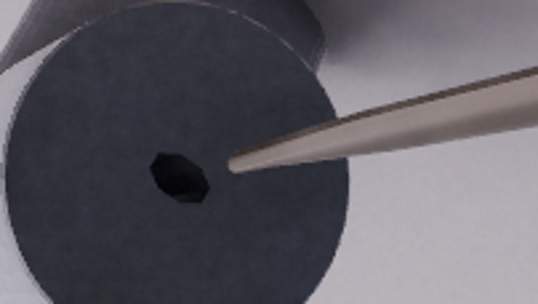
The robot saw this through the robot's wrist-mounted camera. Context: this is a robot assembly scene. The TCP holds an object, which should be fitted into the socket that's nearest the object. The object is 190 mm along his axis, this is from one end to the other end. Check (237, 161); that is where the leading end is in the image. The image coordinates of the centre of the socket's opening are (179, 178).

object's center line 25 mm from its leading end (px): (333, 140)
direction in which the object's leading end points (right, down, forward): [-0.41, 0.18, 0.89]
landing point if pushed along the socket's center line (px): (205, 168)
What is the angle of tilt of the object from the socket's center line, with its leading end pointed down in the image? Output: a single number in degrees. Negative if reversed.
+1
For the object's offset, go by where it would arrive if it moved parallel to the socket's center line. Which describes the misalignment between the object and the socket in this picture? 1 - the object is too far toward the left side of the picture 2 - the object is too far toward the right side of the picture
2
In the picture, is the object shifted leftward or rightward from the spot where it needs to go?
It's shifted rightward.
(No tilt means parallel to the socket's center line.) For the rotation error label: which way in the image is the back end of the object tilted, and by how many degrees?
Right, 9°
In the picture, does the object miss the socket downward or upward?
It misses upward in the picture.
